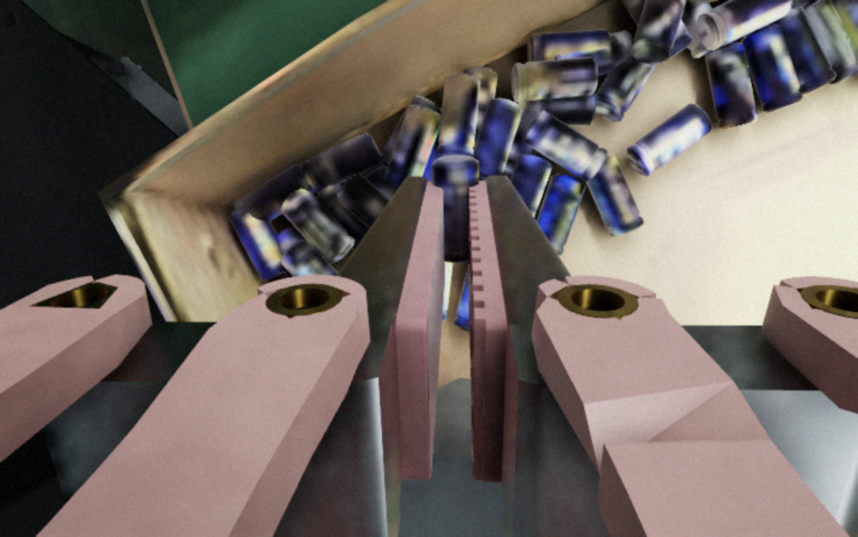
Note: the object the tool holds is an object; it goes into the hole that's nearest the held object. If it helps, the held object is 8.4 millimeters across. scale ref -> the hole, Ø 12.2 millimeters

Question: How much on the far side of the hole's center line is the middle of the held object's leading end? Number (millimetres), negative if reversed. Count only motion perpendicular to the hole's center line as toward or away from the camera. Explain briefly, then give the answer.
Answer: Leading end at (457, 256), hole at (499, 434)
Gap along the axis ≈ 32.3 mm
Pushed straight in, it lands at (459, 425)
Its miss has a component of 8.2 px further from the camera
Scale that way ≈ 1.81 px/mm
Offset = 8.2 / 1.81 = 4.5 mm
So: 4.5

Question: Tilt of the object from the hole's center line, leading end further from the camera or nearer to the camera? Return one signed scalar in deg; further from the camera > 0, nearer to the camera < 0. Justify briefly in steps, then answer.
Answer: If it were straight, the object would be seen about 87° from end-on
It's seen about 69° from end-on
Its tail end leans 87 - 69 = 18° nearer to the camera, so its leading end points further from the camera
So: 18

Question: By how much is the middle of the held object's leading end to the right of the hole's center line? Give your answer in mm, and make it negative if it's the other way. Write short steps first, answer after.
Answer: Leading end at (457, 256), hole at (499, 434)
Gap along the axis ≈ 32.3 mm
Pushed straight in, it lands at (459, 425)
Its miss has a component of 39.4 px to the left
Scale that way ≈ 5.38 px/mm
Offset = 39.4 / 5.38 = 7.3 mm
So: -7.3

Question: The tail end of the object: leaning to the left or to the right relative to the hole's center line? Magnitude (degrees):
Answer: 0°
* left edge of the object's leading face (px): (434, 256)
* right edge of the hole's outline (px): (533, 434)
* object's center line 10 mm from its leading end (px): (456, 204)
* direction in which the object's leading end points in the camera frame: [0.04, 0.92, 0.38]
